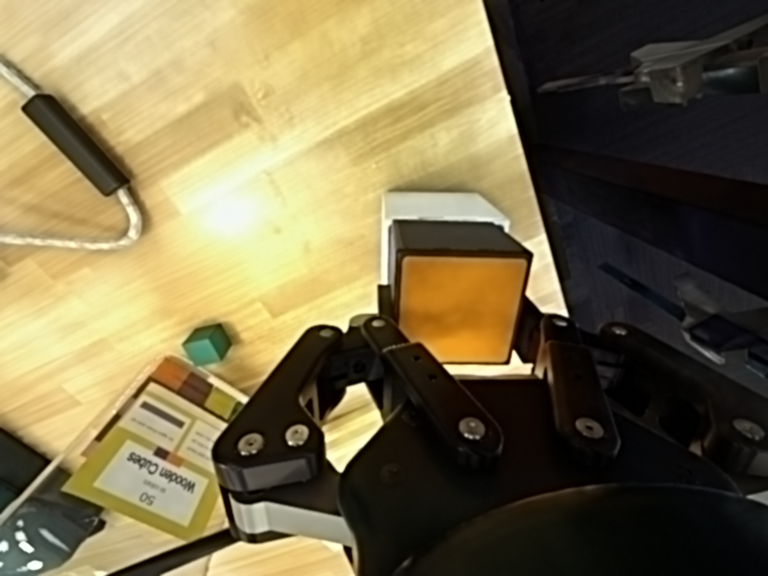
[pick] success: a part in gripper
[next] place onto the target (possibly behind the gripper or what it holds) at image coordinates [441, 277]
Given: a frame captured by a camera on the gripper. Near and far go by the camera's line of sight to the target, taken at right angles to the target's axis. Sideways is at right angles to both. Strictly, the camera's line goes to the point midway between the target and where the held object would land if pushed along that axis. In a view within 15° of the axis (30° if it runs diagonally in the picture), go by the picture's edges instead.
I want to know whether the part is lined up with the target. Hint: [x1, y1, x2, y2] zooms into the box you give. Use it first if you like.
[290, 140, 550, 400]
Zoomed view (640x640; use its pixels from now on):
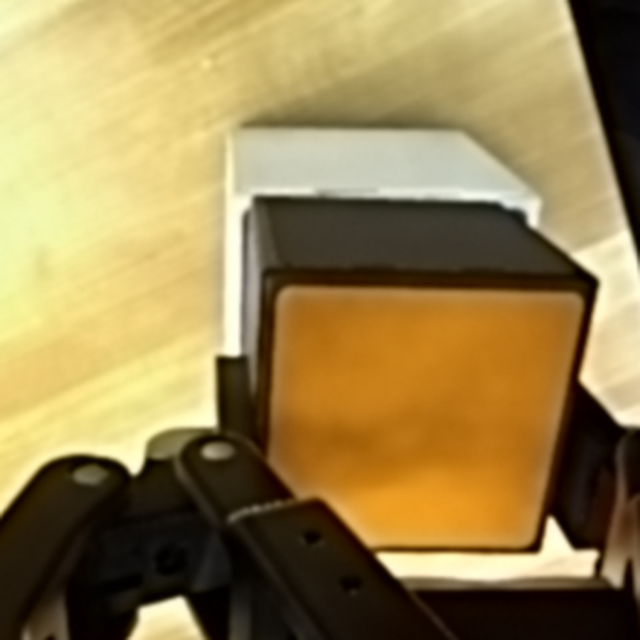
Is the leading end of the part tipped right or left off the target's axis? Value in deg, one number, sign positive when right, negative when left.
-1
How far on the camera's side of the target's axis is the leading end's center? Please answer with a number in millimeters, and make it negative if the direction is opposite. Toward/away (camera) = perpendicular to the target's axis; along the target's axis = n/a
11.7
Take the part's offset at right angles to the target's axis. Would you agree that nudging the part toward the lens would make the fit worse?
Yes
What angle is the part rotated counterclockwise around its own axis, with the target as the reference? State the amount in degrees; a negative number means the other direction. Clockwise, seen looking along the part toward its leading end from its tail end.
-1
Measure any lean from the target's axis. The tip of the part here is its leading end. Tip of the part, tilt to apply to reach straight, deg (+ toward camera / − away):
3°
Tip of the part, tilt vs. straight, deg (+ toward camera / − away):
-3°
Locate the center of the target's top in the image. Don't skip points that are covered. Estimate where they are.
(373, 337)
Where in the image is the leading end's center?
(364, 313)
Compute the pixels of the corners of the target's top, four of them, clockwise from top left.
(229, 192), (545, 196), (495, 460), (226, 458)
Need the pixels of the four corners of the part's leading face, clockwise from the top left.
(250, 192), (500, 198), (465, 420), (241, 416)
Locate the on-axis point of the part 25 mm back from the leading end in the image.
(383, 357)
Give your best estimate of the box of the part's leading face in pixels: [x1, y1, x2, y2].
[241, 192, 500, 420]
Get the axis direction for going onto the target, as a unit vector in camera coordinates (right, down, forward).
[-0.01, -0.46, 0.89]
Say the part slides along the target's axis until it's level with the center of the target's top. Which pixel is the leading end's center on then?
(357, 296)
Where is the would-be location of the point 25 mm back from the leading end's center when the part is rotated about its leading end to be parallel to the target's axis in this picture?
(382, 363)
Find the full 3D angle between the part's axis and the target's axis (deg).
3
